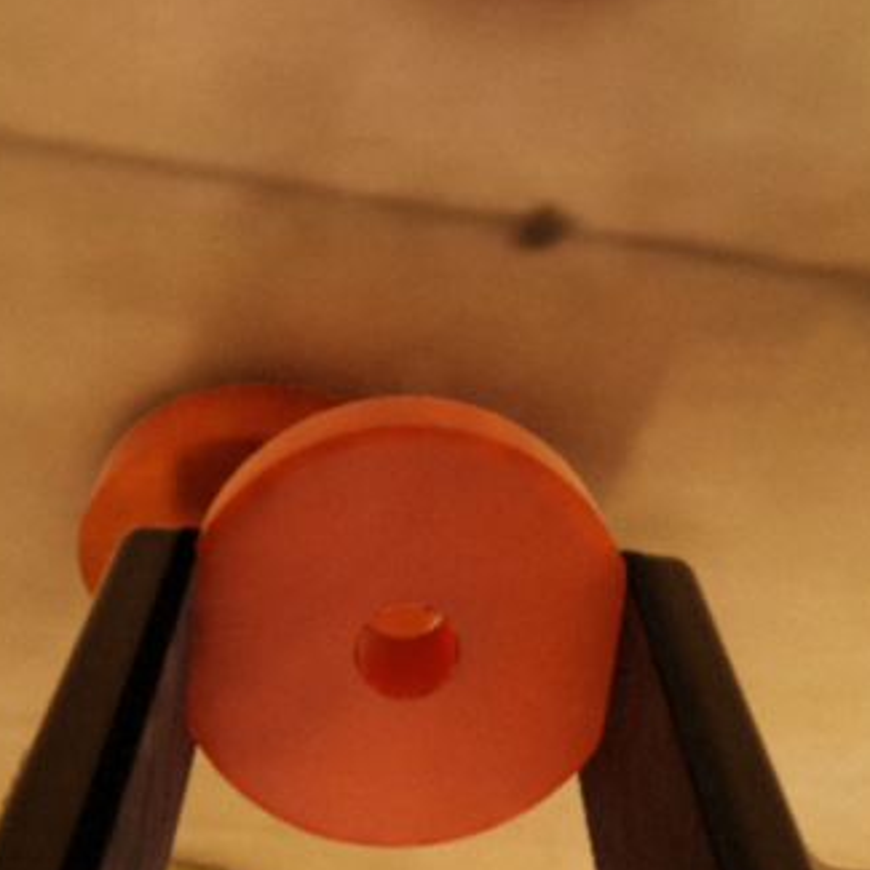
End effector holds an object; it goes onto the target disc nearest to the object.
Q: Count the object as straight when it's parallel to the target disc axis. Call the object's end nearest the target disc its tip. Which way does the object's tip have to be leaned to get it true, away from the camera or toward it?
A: Toward

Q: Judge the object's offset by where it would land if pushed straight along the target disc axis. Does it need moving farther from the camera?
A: Yes.

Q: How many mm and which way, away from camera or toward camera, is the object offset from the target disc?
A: 14.6 mm toward the camera.

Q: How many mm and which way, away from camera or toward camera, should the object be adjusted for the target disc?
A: 14.6 mm away from the camera.

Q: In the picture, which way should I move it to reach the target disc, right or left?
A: left

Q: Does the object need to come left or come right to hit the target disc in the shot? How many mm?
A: Left, 13.2 mm
